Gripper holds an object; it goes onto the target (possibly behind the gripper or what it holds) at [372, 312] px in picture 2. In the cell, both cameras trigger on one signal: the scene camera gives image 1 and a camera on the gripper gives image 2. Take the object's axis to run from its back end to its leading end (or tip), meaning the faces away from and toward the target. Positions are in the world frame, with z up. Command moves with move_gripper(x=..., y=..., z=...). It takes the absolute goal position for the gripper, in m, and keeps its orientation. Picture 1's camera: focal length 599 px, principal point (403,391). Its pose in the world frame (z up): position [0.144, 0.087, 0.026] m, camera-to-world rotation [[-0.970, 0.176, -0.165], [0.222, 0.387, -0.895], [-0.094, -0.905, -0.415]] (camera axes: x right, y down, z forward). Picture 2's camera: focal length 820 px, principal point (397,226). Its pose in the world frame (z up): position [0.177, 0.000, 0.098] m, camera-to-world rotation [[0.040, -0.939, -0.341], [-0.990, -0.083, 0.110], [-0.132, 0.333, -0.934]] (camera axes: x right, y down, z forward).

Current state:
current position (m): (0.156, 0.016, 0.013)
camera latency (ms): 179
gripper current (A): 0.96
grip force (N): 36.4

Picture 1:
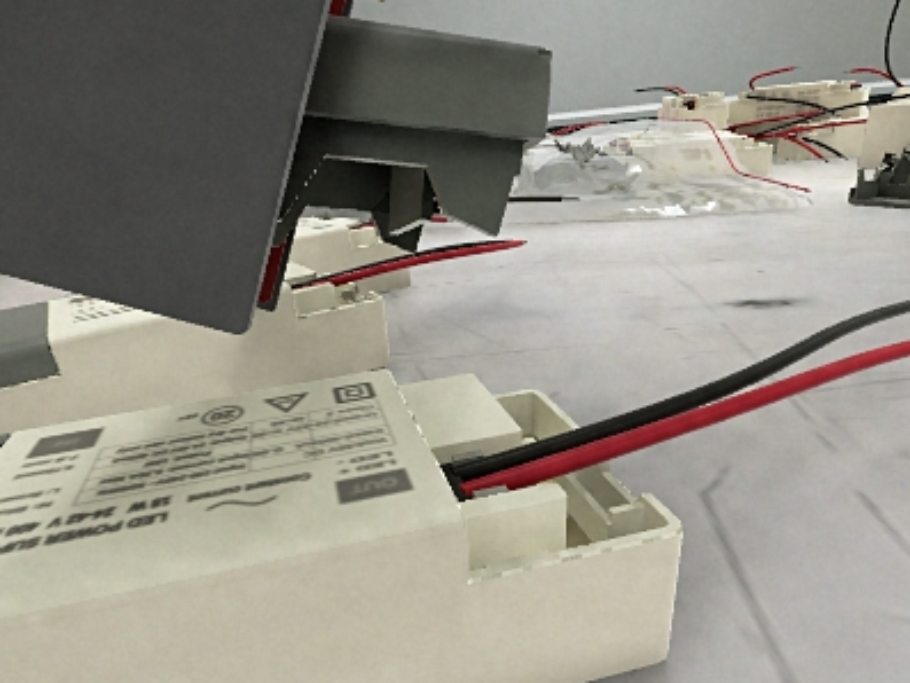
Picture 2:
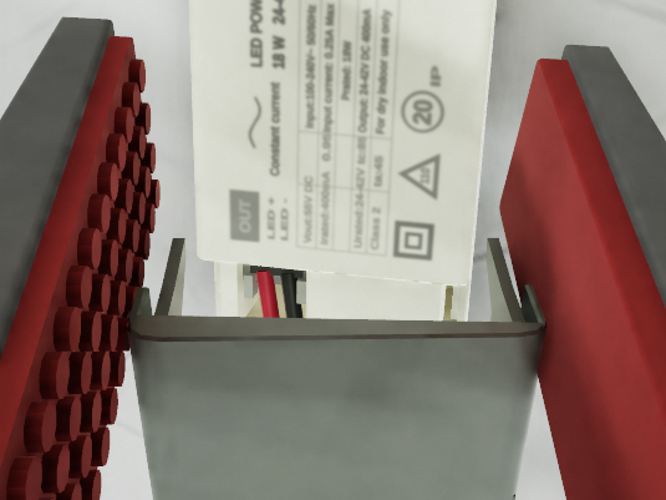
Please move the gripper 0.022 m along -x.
move_gripper(x=0.134, y=0.016, z=0.013)
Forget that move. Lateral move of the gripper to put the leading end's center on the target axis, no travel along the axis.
move_gripper(x=0.146, y=0.015, z=0.013)
